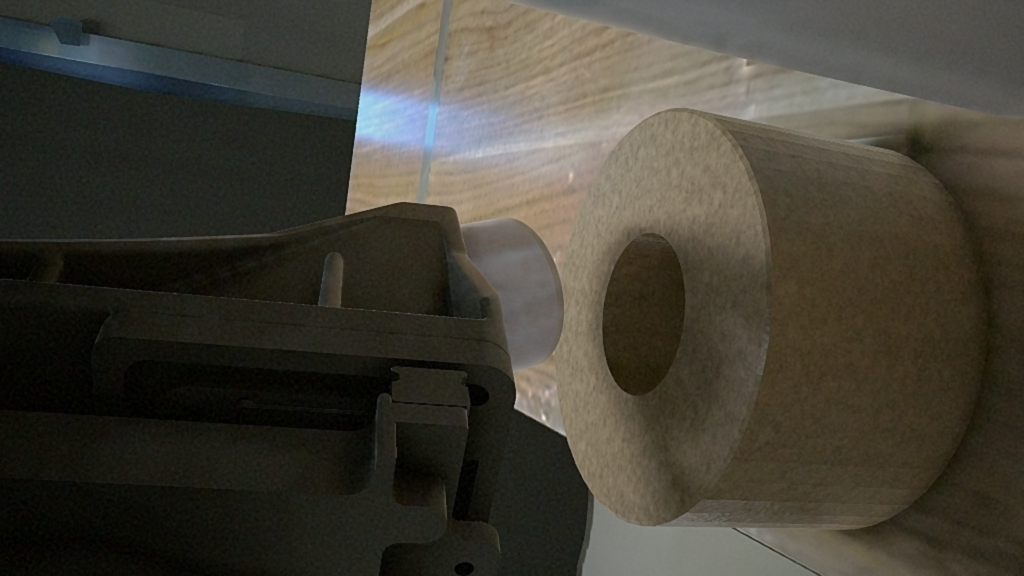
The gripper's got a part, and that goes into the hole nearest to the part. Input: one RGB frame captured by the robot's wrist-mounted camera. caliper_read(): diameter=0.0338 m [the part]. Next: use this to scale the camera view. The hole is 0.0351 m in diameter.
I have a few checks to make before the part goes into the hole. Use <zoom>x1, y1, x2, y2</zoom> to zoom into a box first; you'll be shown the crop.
<zoom>390, 120, 760, 490</zoom>
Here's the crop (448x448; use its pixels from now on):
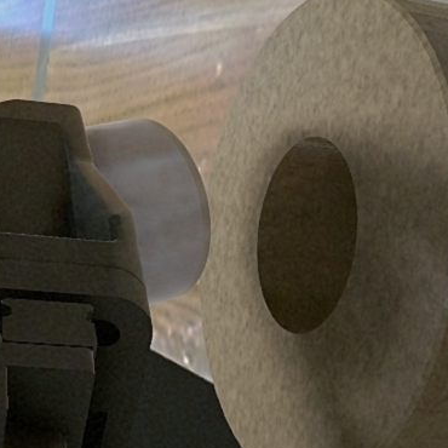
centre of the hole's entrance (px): (303, 234)
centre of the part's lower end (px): (155, 208)
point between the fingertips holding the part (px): (28, 201)
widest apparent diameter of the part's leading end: 183 px
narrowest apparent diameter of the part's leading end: 104 px
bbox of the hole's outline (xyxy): [257, 136, 357, 333]
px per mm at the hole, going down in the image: 5.6
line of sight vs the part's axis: 56°
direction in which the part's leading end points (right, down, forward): [0.81, -0.18, 0.56]
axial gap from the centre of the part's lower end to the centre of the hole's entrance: 22 mm
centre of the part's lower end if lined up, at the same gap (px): (188, 222)
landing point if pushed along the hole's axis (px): (263, 220)
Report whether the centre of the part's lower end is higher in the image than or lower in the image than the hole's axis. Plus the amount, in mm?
2 mm higher
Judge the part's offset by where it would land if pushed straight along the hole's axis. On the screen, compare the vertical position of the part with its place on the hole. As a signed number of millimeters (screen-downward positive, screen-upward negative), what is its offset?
-2 mm
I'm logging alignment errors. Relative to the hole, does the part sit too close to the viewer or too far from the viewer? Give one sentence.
It sits too far from the viewer.
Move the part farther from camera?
No
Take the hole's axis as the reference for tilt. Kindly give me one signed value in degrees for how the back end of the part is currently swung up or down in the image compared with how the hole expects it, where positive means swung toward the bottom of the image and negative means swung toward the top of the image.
+16°
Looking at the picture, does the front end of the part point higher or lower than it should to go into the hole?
higher
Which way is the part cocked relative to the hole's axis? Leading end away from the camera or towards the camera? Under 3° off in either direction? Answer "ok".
away
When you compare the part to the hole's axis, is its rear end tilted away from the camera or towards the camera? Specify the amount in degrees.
14° towards
